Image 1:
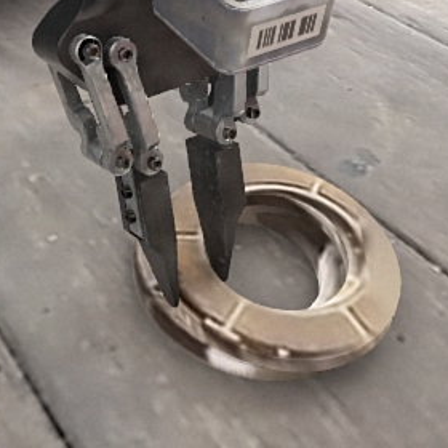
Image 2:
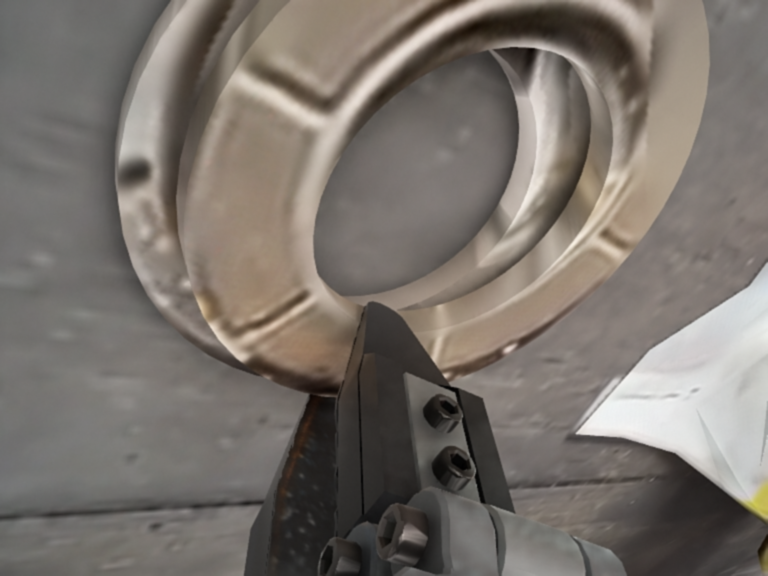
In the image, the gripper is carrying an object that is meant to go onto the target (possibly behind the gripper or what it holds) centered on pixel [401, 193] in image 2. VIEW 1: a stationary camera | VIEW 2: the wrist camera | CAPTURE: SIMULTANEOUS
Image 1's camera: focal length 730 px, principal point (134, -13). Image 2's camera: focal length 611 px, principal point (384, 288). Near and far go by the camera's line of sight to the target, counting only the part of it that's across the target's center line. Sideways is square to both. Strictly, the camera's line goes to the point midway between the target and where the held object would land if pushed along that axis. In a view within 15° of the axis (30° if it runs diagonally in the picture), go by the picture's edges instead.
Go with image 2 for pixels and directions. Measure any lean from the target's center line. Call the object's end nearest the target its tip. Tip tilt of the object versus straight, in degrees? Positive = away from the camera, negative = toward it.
-3°
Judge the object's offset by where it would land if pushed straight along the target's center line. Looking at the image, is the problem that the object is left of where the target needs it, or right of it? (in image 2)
It's right of it.
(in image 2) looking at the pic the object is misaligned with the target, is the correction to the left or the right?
to the left
